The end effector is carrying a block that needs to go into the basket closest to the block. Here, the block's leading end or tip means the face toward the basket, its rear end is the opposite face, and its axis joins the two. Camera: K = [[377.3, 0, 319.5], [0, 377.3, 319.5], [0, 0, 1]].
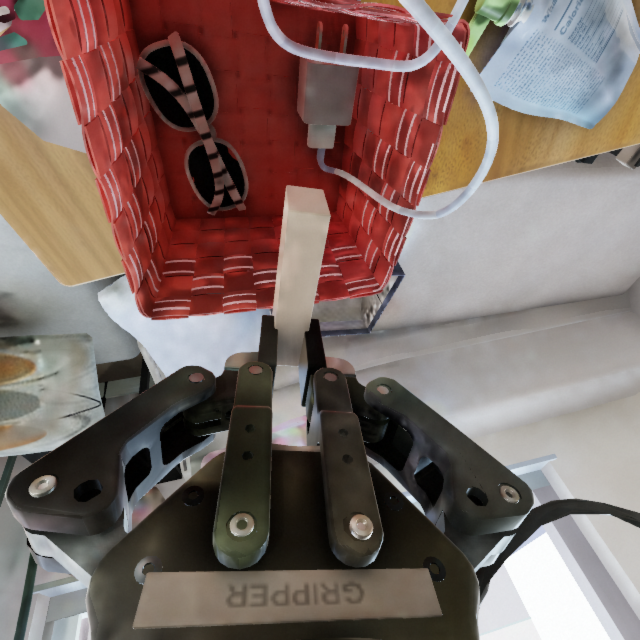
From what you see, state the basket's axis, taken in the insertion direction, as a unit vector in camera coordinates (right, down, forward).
[-0.24, -0.70, 0.68]

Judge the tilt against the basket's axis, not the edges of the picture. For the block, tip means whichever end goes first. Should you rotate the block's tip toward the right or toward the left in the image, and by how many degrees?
Toward the left, 6°

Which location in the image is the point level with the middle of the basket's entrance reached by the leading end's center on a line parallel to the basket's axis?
(286, 245)

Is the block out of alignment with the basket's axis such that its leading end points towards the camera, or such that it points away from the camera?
away

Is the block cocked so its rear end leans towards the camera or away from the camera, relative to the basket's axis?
towards

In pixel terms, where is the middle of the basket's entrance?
(276, 188)

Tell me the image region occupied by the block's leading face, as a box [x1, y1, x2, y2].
[270, 184, 323, 332]

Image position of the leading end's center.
(293, 269)

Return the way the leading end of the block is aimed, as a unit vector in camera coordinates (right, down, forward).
[-0.10, -0.63, 0.77]

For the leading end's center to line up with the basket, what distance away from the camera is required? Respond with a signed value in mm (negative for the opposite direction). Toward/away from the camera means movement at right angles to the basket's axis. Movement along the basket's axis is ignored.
-29.6

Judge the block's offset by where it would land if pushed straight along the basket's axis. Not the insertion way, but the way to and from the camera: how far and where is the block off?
29.6 mm too far from the camera
